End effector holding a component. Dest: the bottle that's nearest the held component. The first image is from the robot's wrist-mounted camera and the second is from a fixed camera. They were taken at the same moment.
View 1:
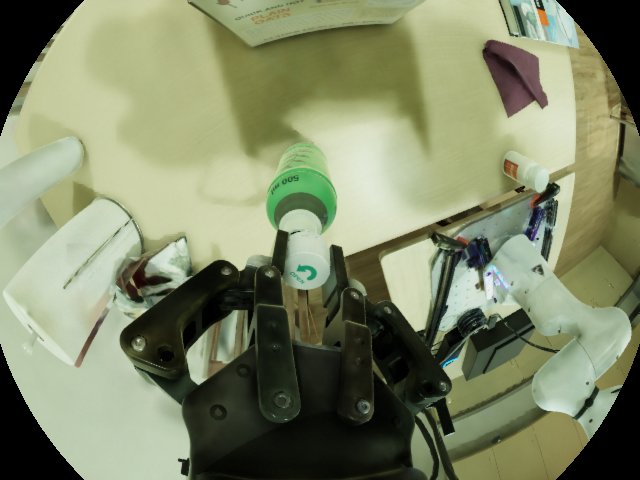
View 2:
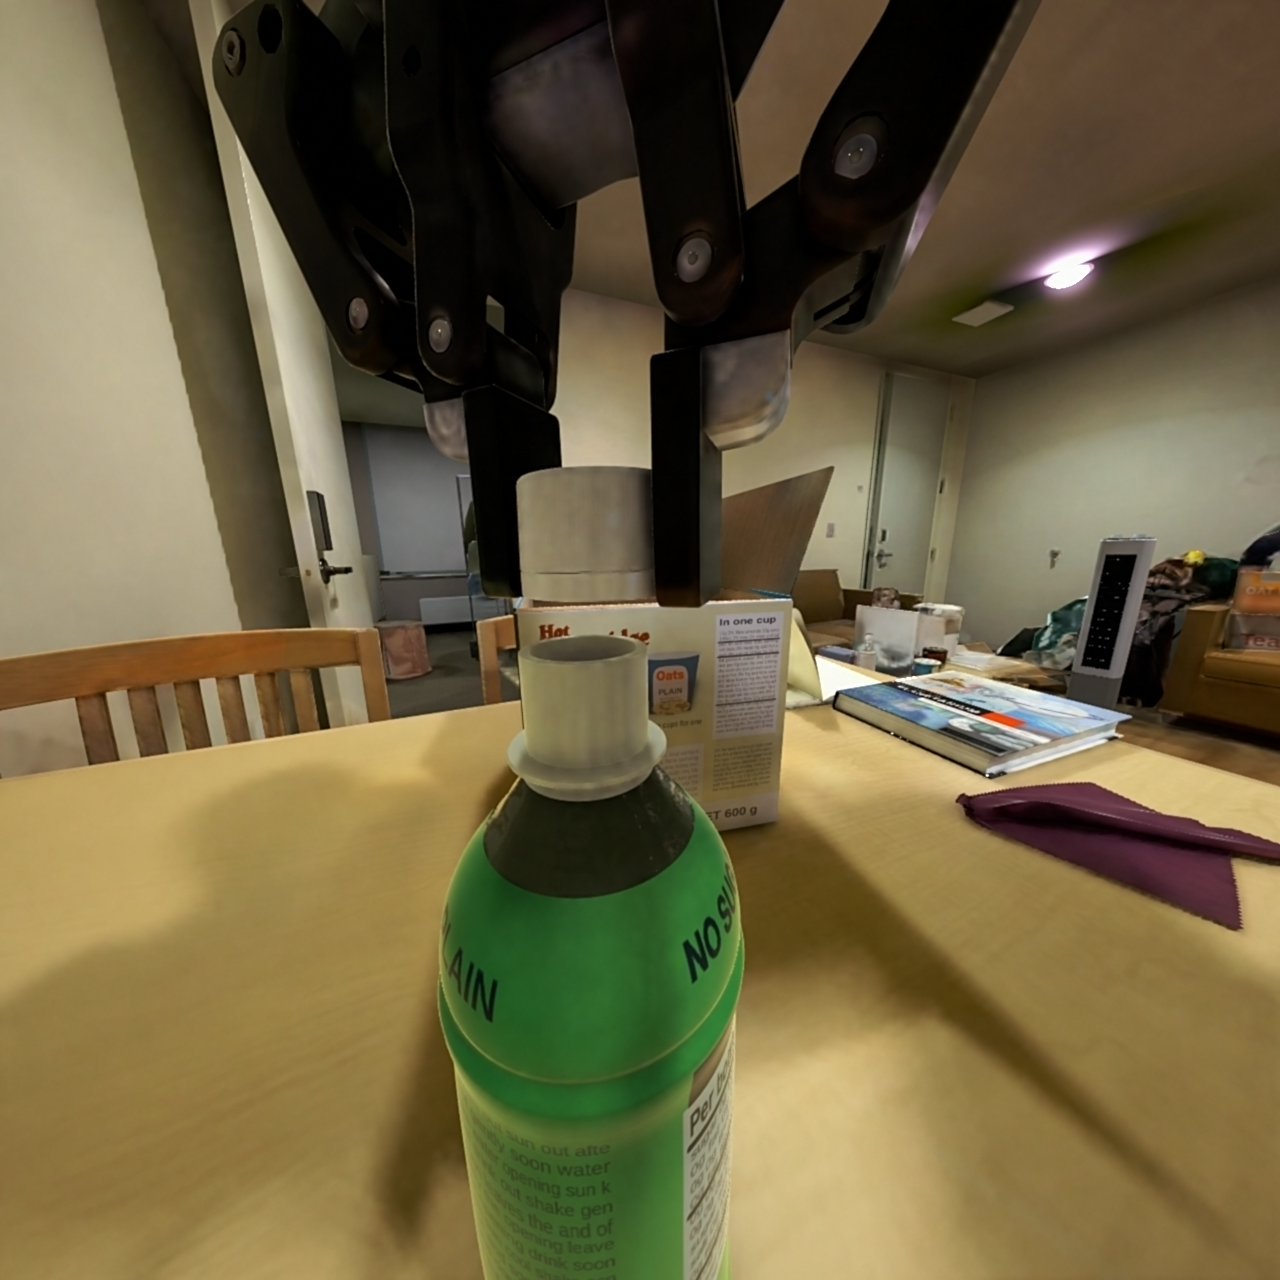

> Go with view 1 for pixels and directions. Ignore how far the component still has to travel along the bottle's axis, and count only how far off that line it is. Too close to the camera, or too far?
Too close.

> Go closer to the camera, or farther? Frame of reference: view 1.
Farther.
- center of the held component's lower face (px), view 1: [305, 251]
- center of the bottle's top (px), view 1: [299, 244]
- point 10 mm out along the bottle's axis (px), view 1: [299, 253]
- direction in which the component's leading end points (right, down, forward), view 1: [-0.04, -0.57, 0.82]
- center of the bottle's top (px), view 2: [583, 646]
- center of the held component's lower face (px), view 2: [603, 592]
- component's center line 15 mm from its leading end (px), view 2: [599, 512]
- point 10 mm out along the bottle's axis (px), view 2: [581, 596]
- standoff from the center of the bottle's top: 10.6 mm
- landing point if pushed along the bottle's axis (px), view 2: [605, 644]
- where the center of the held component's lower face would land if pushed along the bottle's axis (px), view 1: [305, 241]

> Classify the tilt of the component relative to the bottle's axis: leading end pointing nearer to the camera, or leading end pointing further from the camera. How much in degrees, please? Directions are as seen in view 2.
0°
